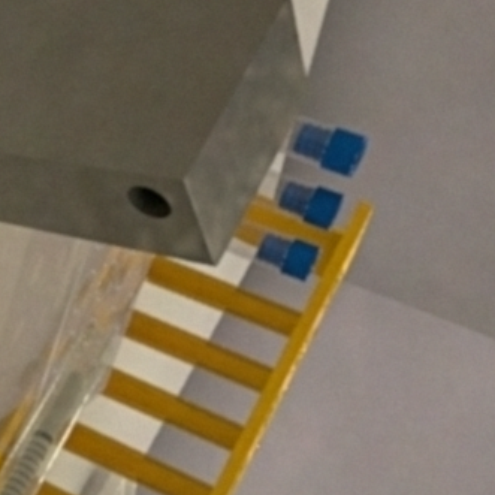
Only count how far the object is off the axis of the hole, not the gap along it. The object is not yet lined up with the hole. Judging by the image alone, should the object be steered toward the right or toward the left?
Toward the left

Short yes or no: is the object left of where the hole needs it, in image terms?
No

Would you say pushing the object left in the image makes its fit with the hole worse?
No

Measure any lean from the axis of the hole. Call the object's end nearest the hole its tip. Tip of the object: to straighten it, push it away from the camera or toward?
Toward

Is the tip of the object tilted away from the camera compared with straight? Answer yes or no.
yes

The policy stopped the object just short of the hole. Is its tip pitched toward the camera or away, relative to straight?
Its tip is pitched away from the camera.

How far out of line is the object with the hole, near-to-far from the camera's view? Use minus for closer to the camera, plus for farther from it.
-6.6 mm
